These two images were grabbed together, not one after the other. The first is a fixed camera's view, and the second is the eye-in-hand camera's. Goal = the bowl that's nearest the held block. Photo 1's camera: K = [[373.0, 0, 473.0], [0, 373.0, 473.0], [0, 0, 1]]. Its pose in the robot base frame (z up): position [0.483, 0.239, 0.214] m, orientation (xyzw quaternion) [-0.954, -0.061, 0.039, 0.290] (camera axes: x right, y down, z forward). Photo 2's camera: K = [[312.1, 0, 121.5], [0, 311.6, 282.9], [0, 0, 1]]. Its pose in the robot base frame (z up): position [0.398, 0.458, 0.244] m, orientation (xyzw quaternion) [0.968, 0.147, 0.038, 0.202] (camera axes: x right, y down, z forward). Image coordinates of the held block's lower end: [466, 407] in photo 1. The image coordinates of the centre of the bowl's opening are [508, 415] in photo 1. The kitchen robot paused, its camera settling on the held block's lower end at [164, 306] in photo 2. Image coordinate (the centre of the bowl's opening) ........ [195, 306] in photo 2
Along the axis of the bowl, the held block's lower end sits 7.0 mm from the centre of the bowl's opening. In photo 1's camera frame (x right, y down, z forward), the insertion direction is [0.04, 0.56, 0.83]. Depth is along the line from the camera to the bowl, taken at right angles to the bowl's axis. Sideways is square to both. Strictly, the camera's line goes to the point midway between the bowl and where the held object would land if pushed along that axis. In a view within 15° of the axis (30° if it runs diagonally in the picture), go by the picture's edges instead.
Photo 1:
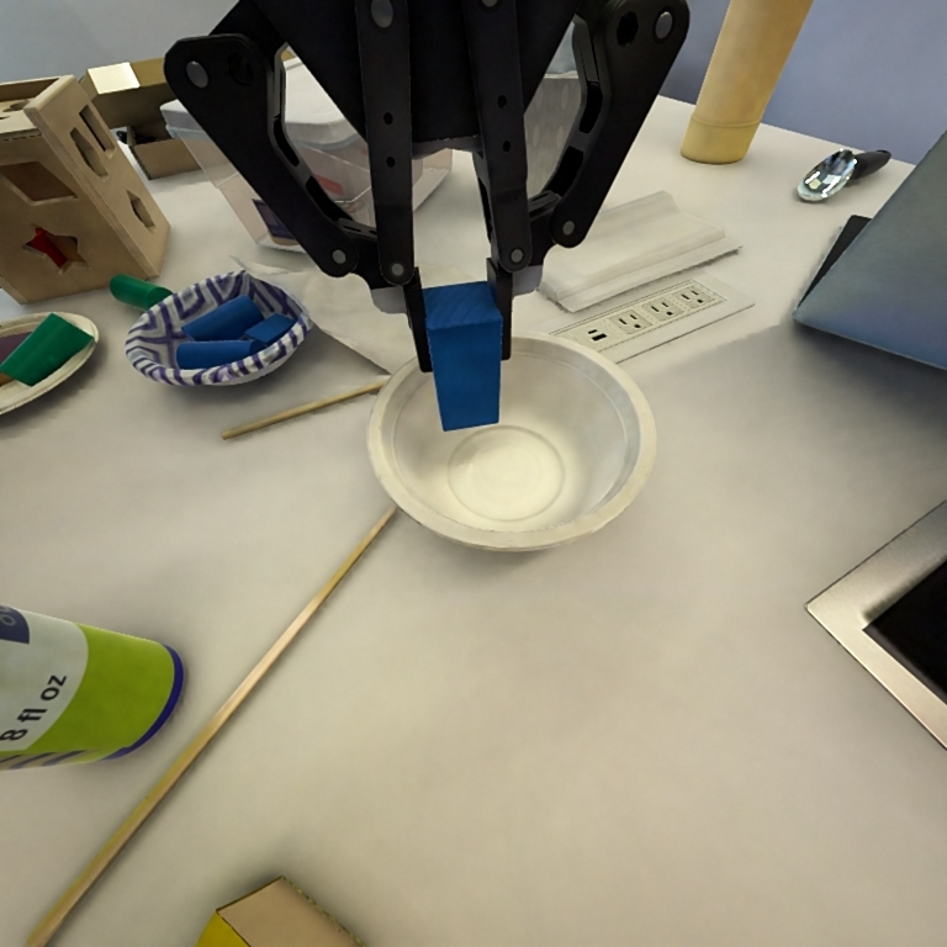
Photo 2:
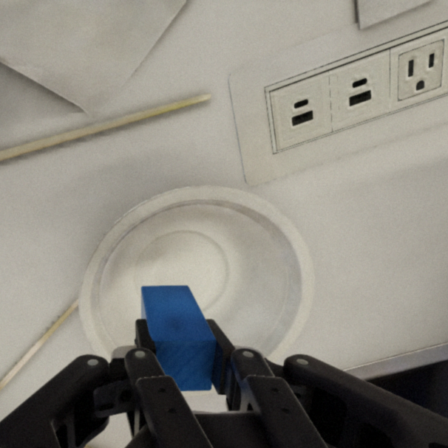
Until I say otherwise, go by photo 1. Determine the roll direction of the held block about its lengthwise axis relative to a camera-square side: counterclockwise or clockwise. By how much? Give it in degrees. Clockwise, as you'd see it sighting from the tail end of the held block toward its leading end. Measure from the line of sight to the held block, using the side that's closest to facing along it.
7° counterclockwise

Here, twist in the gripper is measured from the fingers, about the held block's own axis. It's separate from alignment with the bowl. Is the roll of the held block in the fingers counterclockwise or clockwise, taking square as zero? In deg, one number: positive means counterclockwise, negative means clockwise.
+1
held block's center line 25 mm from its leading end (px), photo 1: [463, 371]
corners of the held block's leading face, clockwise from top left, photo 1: [435, 393], [488, 385], [499, 423], [442, 432]
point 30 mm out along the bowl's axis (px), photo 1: [510, 373]
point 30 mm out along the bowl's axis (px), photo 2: [207, 330]
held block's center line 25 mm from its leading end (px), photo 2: [170, 326]
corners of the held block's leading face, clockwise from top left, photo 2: [140, 285], [188, 284], [185, 325], [140, 326]
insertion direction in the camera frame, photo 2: [-0.01, -0.40, 0.92]
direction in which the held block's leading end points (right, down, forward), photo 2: [-0.02, -0.40, 0.92]
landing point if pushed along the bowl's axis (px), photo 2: [162, 301]
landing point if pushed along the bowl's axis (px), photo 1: [467, 416]

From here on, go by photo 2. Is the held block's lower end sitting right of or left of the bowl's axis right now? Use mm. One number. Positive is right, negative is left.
-19.2
